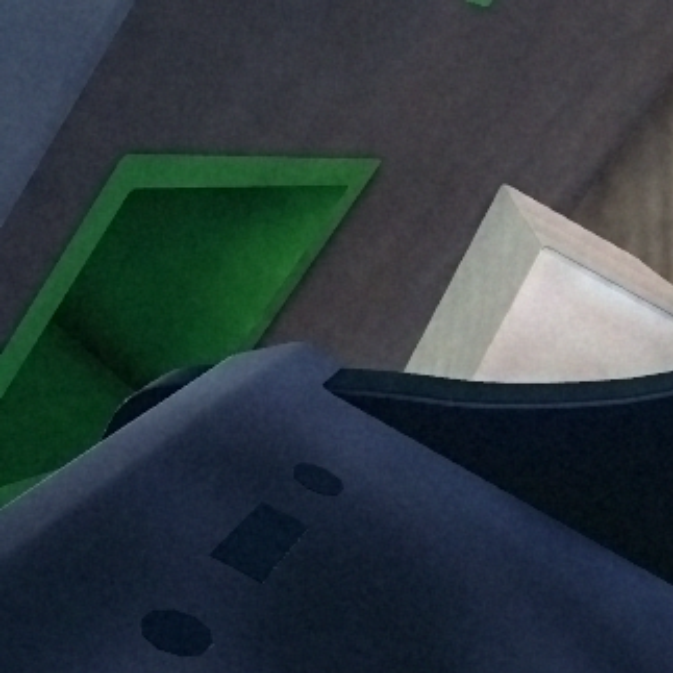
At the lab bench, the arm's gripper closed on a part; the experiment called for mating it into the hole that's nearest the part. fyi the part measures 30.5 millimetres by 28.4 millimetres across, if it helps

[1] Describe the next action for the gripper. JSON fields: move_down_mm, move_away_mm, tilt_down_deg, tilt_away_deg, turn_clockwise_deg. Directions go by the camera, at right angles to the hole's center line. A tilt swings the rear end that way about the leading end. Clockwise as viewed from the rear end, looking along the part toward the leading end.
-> {"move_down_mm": 13.2, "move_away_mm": 3.7, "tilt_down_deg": 18, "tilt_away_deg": -24, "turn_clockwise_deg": -9}

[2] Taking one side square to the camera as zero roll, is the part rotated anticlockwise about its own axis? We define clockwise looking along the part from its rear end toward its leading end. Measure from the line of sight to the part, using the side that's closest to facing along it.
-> Yes

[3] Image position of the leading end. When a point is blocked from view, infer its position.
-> (438, 364)

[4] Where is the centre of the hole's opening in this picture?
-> (160, 331)

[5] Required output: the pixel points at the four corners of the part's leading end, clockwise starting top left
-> (501, 181), (546, 239), (362, 584), (356, 459)

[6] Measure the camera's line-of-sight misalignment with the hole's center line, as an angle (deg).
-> 67°

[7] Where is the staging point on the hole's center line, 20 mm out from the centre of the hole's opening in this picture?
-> (338, 484)

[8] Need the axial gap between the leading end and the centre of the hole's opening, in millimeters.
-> 20.1 mm

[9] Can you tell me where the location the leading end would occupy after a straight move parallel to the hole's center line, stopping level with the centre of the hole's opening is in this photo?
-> (258, 208)
